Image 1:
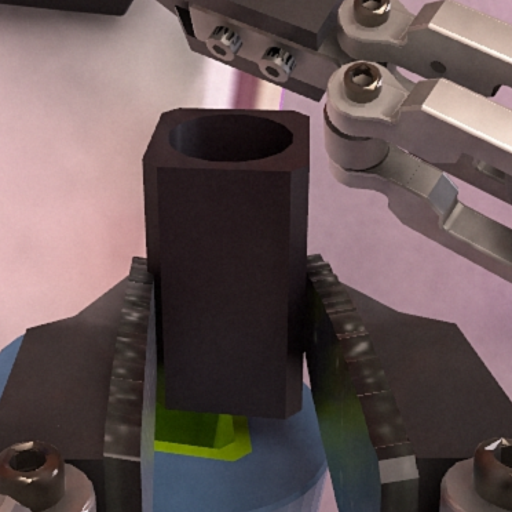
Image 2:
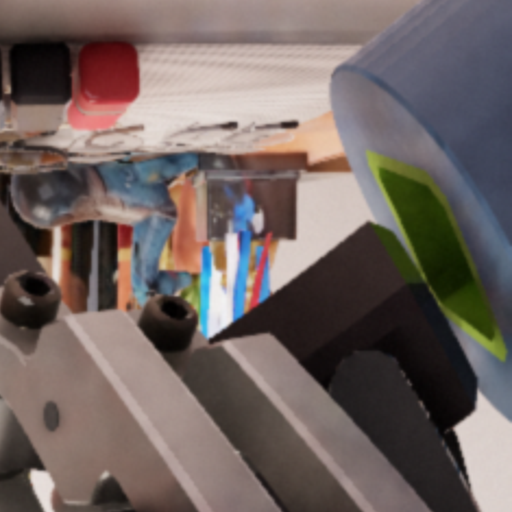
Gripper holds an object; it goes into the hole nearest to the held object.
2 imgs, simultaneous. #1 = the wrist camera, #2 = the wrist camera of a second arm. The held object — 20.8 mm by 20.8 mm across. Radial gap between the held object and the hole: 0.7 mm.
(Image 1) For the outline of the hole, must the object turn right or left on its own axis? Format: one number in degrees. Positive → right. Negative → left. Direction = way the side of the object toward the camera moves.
+8
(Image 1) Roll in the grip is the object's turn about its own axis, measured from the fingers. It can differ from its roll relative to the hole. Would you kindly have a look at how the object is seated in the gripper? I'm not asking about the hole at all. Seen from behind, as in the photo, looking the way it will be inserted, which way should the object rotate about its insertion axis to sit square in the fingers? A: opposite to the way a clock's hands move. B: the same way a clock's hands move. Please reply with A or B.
A
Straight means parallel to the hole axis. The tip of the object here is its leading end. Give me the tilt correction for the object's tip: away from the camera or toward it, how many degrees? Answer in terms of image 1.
Toward the camera, 8°
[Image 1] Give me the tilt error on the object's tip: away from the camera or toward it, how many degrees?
Away from the camera, 8°
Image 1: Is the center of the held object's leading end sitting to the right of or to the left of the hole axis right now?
Right
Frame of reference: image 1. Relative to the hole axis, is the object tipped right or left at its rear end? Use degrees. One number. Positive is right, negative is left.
-9
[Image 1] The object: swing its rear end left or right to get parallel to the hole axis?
Right
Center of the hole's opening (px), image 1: (157, 396)
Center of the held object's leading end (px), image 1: (231, 378)
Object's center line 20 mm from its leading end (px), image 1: (230, 260)
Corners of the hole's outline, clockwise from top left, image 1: (91, 349), (225, 367), (236, 451), (78, 429)
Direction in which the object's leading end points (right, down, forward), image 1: [0.04, 0.93, 0.37]
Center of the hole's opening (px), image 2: (435, 250)
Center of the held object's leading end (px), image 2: (436, 303)
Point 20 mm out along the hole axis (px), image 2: (311, 338)
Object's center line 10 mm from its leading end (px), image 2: (369, 353)
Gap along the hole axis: 5.4 mm
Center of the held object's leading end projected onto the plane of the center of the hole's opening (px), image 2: (471, 277)
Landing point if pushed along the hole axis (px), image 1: (225, 409)
